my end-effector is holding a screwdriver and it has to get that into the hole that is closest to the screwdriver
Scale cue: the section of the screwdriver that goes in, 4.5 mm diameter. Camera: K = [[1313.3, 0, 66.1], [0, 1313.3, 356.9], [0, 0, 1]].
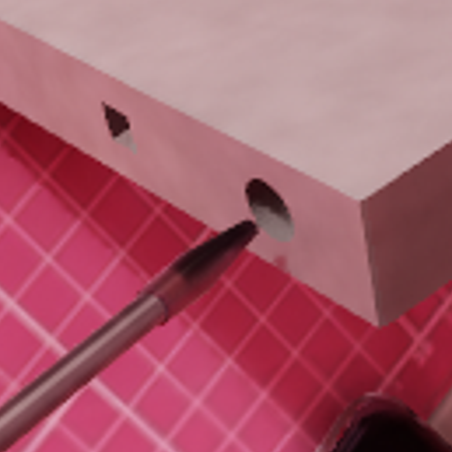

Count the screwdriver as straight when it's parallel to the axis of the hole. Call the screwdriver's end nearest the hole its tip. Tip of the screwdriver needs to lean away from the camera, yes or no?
No

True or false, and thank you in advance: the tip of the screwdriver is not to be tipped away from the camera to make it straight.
True

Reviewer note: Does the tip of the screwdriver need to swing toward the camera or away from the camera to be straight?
The tip needs to swing 20° toward the camera.
